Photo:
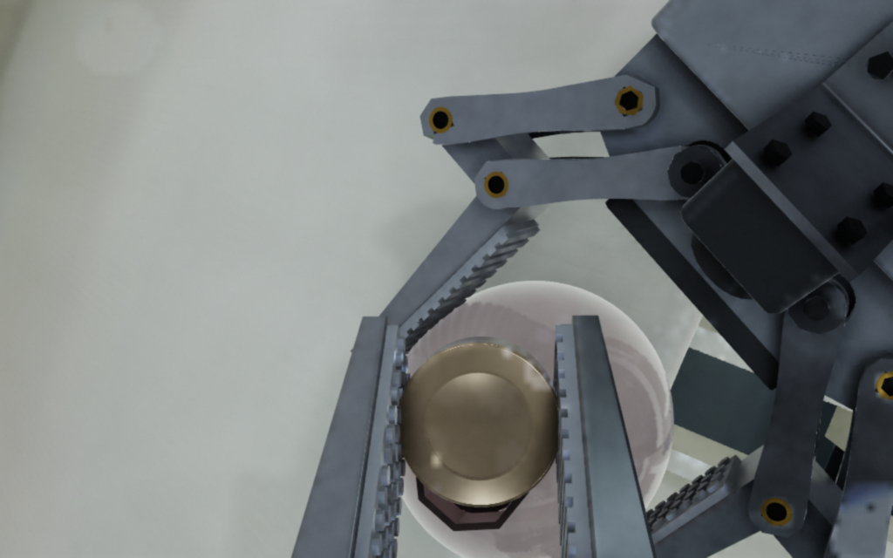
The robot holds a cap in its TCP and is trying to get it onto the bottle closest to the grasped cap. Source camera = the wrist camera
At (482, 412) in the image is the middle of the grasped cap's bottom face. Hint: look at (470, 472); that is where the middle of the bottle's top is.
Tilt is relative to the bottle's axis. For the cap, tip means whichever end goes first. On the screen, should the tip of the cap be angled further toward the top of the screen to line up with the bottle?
No
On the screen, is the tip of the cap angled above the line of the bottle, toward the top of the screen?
Yes
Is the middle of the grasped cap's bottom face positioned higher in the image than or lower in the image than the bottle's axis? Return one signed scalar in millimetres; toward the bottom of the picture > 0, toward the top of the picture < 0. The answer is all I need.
-12.2
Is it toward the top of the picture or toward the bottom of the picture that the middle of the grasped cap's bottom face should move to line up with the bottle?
down
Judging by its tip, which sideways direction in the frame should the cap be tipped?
Right
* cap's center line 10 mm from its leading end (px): (479, 421)
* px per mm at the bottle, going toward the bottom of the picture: 5.1
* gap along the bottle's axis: 2.6 mm
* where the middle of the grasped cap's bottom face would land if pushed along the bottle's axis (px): (484, 410)
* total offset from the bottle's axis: 12.6 mm
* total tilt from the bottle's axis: 9.5 degrees
